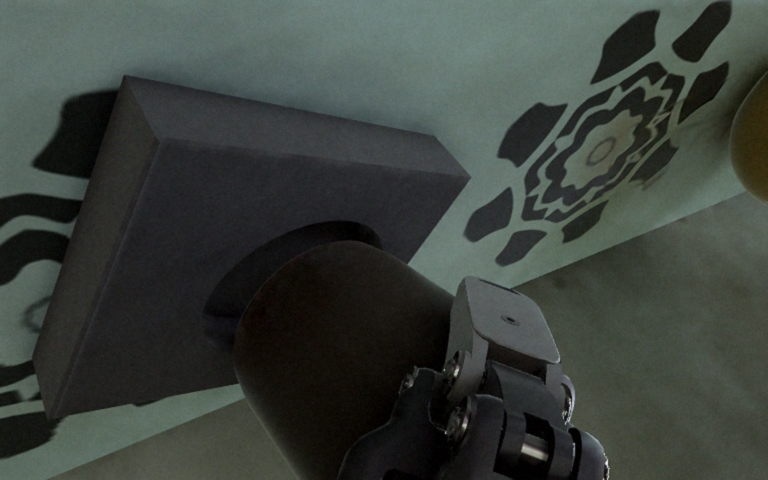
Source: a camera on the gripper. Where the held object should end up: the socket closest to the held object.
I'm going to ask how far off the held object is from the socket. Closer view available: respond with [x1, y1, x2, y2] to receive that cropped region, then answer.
[110, 150, 440, 480]
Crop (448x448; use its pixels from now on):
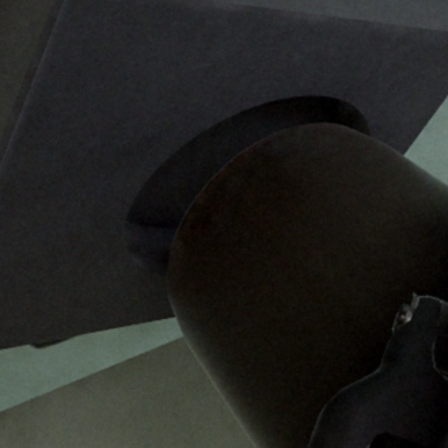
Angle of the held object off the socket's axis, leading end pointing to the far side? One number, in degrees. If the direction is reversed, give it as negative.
11
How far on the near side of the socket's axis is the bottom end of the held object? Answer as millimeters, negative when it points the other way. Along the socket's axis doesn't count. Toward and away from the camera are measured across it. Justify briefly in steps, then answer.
Leading end at [278, 230], socket at [255, 193]
Gap along the axis ≈ 13.1 mm
Pushed straight in, it lands at [256, 191]
Its miss has a component of 0.6 px to the near side
Scale that way ≈ 1.96 px/mm
Offset = 0.6 / 1.96 = 0.3 mm
=> 0.3
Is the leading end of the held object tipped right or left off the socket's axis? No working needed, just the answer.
Left
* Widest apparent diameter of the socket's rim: 271 px
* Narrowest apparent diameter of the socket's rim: 139 px
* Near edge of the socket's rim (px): [215, 124]
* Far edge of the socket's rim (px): [285, 245]
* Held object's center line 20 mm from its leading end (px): [325, 276]
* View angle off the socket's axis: 59°
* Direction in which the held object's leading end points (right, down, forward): [-0.63, -0.47, 0.62]
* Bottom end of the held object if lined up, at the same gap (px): [277, 231]
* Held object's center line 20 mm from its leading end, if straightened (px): [315, 293]
